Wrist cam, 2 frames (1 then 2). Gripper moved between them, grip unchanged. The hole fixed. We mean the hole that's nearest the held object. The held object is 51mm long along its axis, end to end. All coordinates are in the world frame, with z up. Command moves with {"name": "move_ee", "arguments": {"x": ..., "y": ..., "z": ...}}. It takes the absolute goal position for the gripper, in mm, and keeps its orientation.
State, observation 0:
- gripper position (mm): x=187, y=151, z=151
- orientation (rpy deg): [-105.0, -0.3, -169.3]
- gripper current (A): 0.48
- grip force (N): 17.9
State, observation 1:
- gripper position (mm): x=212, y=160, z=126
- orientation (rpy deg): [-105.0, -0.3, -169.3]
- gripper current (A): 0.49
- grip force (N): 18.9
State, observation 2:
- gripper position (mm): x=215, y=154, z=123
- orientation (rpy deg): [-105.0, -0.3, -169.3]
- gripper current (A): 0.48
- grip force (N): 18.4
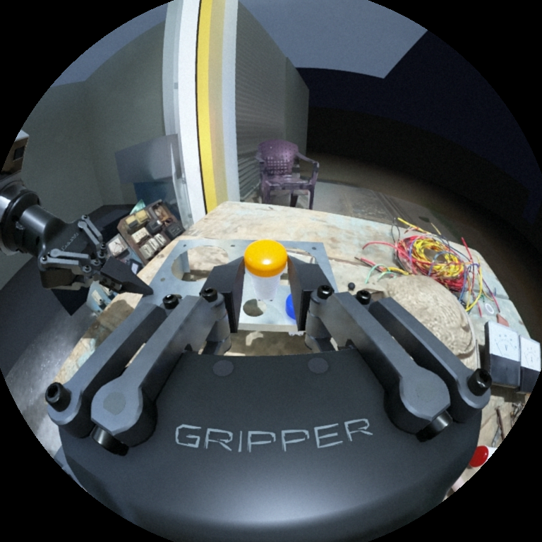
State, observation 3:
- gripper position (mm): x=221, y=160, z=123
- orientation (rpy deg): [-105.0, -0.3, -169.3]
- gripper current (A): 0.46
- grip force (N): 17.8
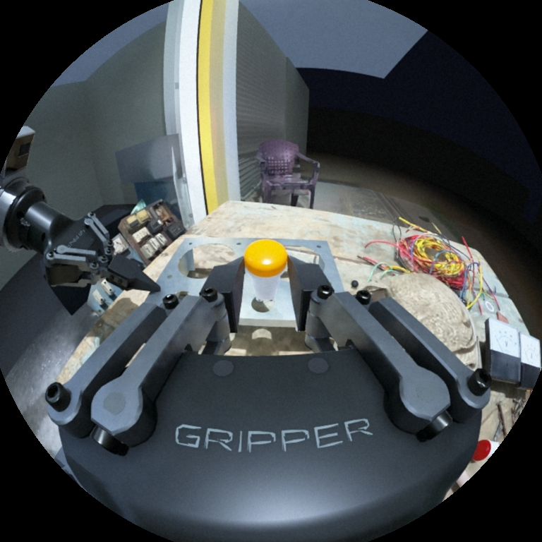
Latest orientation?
[-105.0, -0.3, -169.3]
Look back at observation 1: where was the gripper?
x=212, y=160, z=126
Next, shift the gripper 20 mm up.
{"name": "move_ee", "arguments": {"x": 221, "y": 160, "z": 143}}
